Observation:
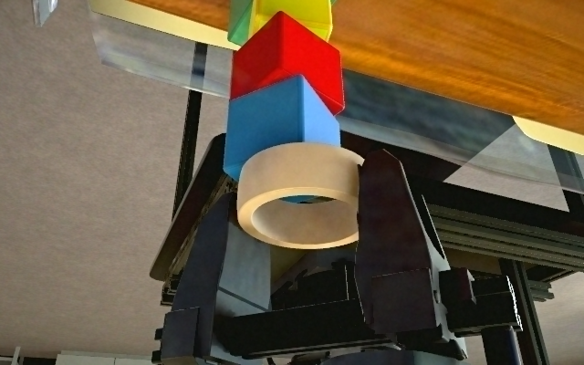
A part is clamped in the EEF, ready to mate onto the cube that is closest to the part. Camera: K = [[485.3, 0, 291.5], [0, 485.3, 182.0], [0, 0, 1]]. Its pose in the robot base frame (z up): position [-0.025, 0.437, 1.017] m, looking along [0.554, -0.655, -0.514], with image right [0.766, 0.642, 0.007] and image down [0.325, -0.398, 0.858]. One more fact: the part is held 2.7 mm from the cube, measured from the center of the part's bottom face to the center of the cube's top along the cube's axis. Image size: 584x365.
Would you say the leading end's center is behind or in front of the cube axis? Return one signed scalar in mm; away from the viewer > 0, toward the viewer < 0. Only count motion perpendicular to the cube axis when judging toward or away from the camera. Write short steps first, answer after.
Leading end at (306, 178), cube at (285, 182)
Gap along the axis ≈ 2.7 mm
Pushed straight on, it lands at (306, 171)
Its miss has a component of 10.1 px toward the viewer
Scale that way ≈ 1.65 px/mm
Offset = 10.1 / 1.65 = 6.1 mm
=> -6.1
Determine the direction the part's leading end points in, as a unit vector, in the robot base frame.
[0.01, 0.01, -1.00]
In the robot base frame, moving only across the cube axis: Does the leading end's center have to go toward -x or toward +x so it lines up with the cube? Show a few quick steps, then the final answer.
Move to the right ≈ -6.9 mm, along [0.76, 0.65, 0.00]
Move away from the viewer ≈ 6.2 mm, along [0.65, -0.76, 0.00]
x: -6.9 × 0.76 + 6.2 × 0.65 = -1.2 mm
=> -x
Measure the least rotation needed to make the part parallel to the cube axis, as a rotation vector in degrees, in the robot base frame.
[-1, 0, 0]
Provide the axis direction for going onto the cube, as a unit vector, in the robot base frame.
[0.00, 0.00, -1.00]
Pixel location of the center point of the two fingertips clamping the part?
(306, 188)
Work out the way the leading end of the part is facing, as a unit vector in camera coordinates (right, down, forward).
[0.01, -0.86, 0.51]
